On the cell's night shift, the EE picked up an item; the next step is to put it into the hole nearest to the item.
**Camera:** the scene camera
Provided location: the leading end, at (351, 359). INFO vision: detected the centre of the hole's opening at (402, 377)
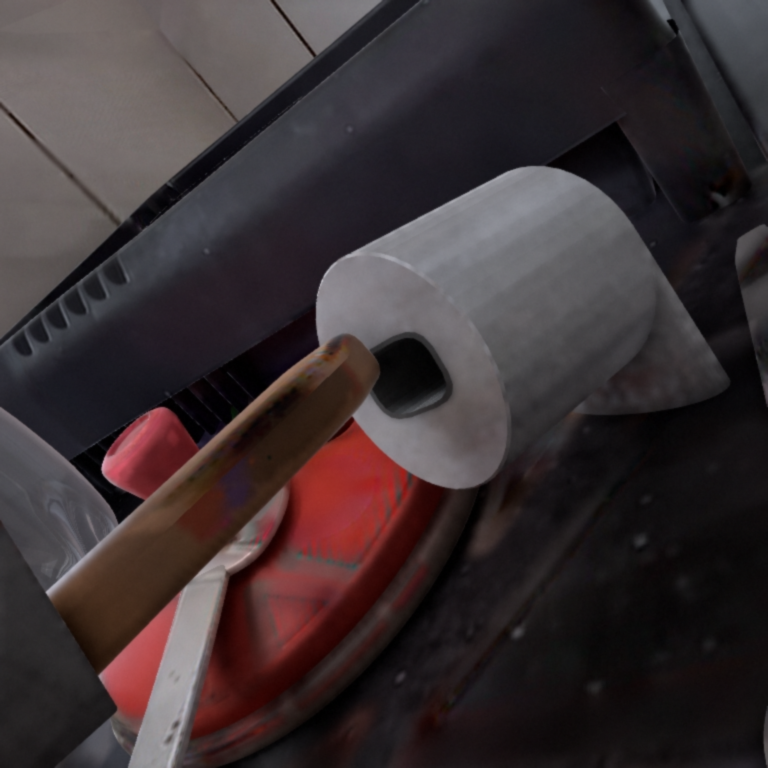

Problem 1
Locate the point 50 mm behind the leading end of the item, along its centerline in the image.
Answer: (197, 512)
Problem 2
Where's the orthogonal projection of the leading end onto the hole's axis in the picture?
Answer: (374, 396)
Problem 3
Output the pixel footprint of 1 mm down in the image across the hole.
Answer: 4.3
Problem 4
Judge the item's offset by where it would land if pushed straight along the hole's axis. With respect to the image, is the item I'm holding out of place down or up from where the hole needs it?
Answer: up
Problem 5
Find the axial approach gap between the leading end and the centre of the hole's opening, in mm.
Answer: 9.1 mm
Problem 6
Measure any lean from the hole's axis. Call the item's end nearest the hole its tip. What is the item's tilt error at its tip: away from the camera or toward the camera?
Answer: The tip is off by 6.4° away from the camera.
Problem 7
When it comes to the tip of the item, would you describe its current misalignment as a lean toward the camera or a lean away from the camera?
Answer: Away
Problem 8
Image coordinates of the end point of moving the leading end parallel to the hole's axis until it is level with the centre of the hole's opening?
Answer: (380, 341)
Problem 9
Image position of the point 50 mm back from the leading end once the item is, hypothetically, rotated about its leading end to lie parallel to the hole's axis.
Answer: (158, 479)
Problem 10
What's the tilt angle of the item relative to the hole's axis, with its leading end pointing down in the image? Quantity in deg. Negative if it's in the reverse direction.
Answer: -10.4
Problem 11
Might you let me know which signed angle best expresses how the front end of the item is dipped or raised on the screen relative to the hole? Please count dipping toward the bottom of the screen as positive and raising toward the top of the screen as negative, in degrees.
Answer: -10.4°
